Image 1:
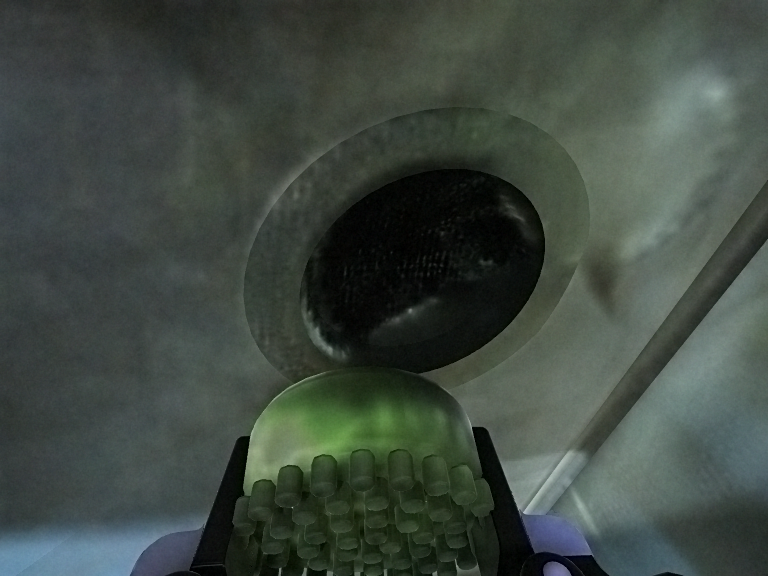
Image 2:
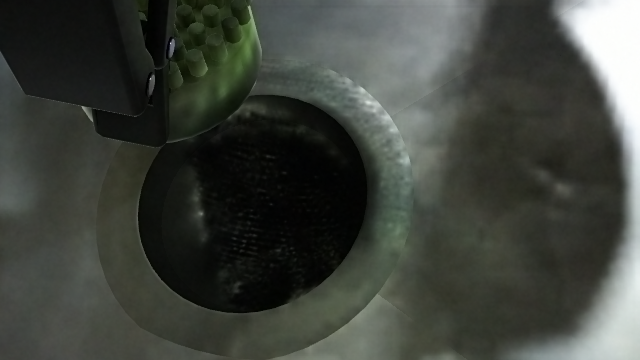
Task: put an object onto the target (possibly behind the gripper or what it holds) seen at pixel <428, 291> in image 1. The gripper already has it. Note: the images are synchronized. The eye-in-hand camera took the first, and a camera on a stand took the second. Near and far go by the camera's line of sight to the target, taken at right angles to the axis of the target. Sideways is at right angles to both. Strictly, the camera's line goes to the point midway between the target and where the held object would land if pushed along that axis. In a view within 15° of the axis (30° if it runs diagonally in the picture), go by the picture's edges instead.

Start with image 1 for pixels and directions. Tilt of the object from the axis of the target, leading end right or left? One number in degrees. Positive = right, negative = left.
10

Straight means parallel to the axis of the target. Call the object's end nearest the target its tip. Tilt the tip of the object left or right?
Left

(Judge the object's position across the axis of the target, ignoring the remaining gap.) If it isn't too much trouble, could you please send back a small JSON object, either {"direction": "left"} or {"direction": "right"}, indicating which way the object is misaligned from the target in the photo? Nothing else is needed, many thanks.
{"direction": "left"}

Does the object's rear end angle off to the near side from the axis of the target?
Yes

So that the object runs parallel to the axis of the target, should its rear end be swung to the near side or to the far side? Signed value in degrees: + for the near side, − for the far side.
-4

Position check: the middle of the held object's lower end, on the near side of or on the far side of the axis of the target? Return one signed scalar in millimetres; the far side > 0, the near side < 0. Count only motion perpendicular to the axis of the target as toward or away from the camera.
14.1

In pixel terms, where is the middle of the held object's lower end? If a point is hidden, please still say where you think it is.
[362, 431]

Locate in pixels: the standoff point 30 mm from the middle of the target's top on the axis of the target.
[465, 358]

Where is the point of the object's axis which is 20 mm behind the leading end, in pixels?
[365, 499]

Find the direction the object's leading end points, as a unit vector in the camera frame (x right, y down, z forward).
[-0.08, -0.60, 0.79]

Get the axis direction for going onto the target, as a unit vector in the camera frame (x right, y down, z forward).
[-0.26, -0.61, 0.75]

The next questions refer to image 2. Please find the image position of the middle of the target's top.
[249, 195]

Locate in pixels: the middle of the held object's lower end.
[174, 77]

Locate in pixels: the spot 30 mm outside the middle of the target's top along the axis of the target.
[224, 158]

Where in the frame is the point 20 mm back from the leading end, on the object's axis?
[155, 33]

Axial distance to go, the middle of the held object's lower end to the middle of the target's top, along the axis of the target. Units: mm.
30.7 mm

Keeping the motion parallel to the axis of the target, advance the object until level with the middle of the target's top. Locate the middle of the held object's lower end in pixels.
[203, 121]

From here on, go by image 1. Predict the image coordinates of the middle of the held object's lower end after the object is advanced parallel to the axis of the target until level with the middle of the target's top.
[343, 355]

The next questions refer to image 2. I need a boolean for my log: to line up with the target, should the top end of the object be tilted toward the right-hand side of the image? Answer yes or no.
no
